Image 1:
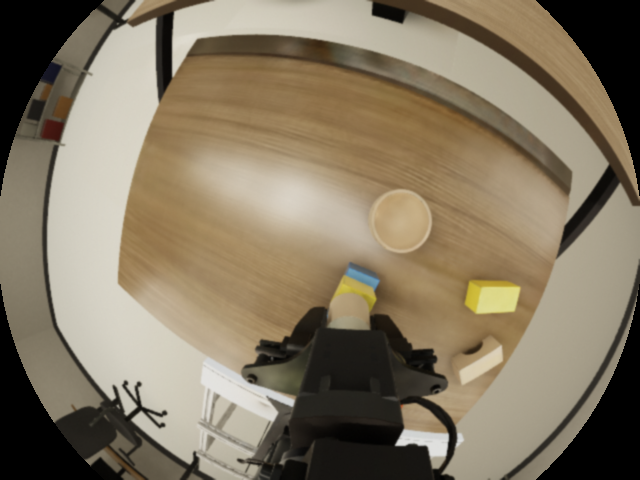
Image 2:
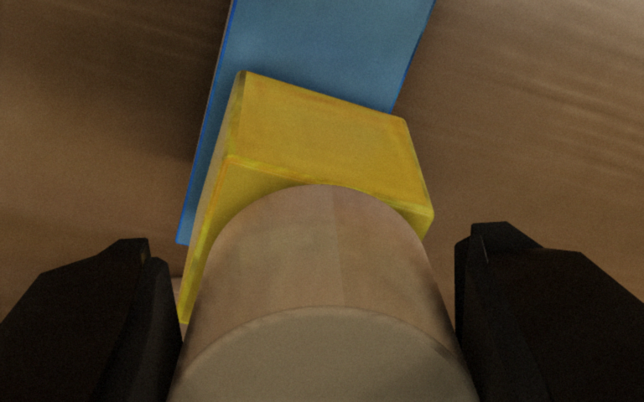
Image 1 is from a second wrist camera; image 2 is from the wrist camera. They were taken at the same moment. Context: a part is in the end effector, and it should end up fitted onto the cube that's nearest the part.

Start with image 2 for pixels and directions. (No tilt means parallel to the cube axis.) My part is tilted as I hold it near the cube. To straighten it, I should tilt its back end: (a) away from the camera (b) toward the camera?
a
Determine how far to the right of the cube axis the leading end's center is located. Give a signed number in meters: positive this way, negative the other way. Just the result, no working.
0.0024
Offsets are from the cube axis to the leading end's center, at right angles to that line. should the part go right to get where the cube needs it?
no
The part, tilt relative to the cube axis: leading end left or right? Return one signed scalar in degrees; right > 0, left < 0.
1
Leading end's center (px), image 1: (348, 309)
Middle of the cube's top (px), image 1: (351, 307)
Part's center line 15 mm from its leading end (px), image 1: (348, 321)
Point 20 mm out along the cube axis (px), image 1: (351, 318)
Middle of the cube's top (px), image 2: (299, 271)
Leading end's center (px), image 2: (317, 287)
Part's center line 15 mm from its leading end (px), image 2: (320, 354)
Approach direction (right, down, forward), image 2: [-0.04, -0.54, 0.84]
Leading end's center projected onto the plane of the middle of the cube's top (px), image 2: (316, 269)
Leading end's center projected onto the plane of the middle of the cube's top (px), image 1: (348, 307)
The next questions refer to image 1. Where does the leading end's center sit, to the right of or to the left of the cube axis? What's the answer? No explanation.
Left
